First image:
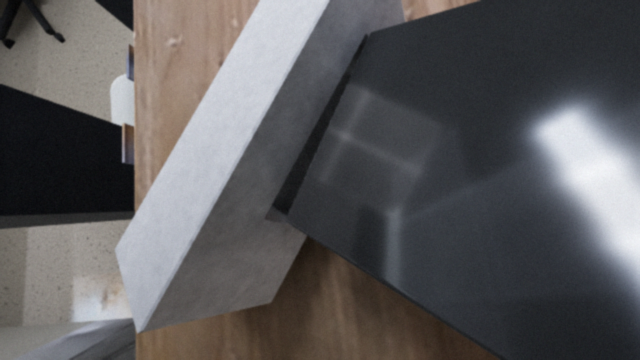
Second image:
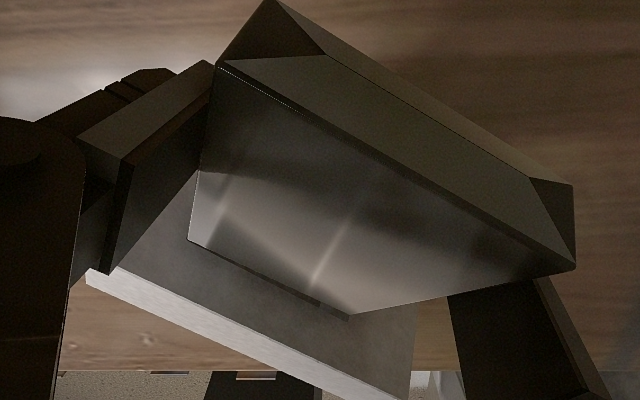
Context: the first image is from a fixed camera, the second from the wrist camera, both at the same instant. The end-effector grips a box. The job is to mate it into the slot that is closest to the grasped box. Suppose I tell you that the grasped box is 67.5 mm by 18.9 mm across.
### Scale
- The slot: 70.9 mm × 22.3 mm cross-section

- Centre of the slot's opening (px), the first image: (331, 139)
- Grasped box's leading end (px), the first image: (342, 135)
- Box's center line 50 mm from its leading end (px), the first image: (547, 160)
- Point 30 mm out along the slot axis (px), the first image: (411, 165)
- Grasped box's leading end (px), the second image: (281, 257)
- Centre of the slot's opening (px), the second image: (281, 258)
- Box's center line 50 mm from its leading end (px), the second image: (334, 212)
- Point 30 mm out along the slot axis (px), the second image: (318, 231)
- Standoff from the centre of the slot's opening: 5.0 mm
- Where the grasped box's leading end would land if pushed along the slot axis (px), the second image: (276, 261)
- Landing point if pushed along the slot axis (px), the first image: (331, 132)
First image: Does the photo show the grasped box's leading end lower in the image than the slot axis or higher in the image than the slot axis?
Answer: Higher
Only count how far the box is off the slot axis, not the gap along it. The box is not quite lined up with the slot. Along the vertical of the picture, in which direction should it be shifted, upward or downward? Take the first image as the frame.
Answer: Downward
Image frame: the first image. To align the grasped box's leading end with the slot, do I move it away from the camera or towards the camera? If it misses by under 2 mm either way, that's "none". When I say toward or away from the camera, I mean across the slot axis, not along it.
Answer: none
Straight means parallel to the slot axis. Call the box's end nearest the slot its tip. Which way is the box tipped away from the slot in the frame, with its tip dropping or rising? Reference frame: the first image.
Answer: dropping
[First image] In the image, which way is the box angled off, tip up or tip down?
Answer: Tip down
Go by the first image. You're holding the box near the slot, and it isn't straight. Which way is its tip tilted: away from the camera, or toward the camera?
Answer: away
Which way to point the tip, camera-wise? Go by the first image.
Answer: Toward the camera.
